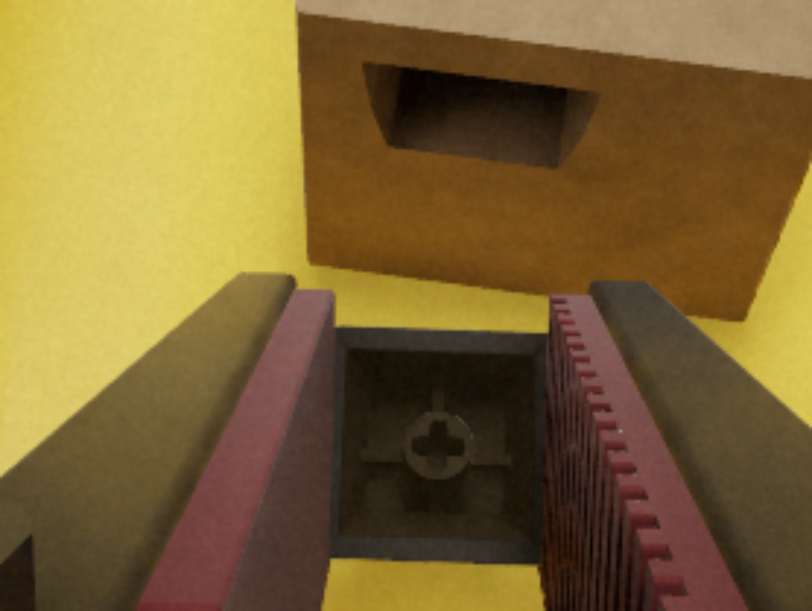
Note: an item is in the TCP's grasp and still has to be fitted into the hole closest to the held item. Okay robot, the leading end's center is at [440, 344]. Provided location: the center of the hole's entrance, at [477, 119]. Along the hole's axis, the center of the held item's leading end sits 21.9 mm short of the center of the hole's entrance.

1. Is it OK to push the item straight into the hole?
Not yet. Tilt the item's tail end 7 deg to the left and 12 deg nearer to the camera, pivoting on its leading end. Then slide it straight in.
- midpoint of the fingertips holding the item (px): [437, 436]
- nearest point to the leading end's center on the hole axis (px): [443, 343]
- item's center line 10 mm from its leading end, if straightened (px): [422, 457]
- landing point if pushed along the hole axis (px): [474, 119]
